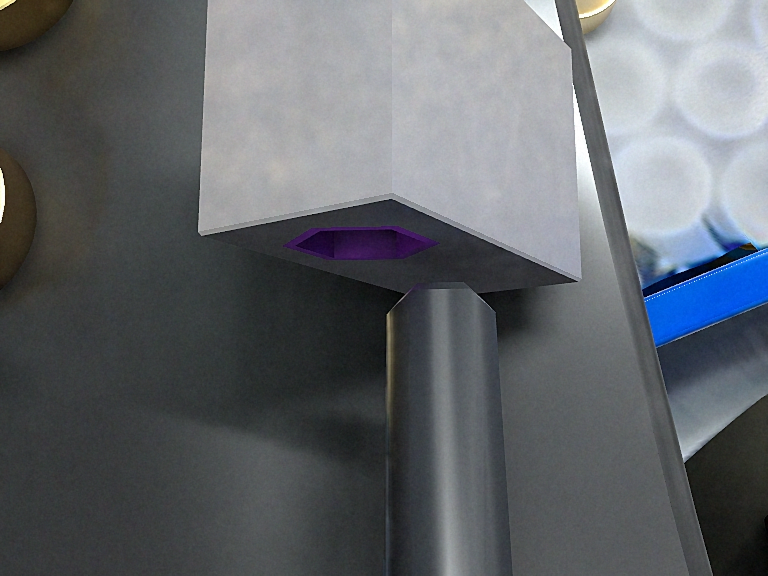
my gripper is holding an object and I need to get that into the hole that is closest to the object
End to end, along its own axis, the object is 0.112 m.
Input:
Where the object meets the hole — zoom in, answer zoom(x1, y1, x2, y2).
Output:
zoom(250, 116, 710, 576)
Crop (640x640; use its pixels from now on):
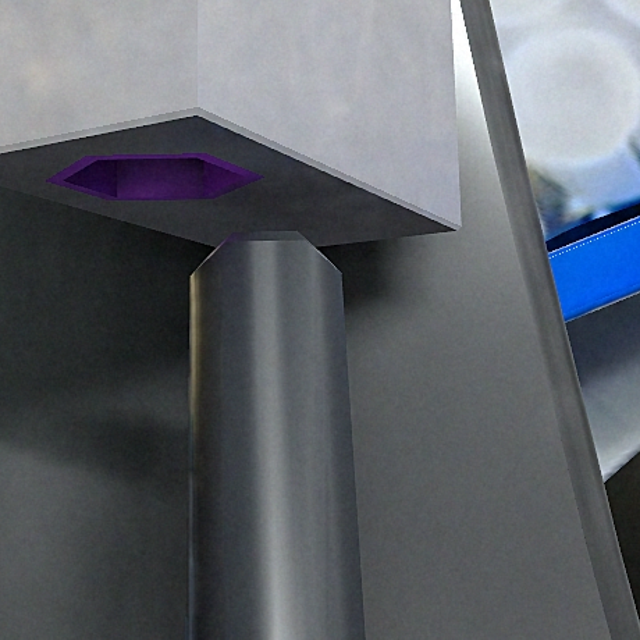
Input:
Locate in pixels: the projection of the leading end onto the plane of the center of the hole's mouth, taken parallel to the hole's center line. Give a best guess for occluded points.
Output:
x=264, y=192
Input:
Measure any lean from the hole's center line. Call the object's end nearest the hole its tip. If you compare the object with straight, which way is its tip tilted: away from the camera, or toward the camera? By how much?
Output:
Away from the camera, 21 degrees
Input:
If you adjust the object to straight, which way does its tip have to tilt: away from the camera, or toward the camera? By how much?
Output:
Toward the camera, 21 degrees
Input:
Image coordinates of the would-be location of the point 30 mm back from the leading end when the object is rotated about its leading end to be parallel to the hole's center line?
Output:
x=268, y=532
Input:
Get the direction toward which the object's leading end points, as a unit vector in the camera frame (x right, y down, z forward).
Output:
[0.01, -0.85, 0.53]
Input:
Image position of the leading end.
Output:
x=265, y=259
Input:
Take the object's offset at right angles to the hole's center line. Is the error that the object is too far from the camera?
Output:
Yes
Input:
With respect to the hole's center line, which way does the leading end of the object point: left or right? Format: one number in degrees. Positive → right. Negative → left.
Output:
0
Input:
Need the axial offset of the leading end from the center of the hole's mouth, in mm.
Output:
7.8 mm
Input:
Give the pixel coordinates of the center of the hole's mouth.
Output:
x=154, y=179
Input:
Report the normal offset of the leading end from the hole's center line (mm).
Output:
14.0 mm
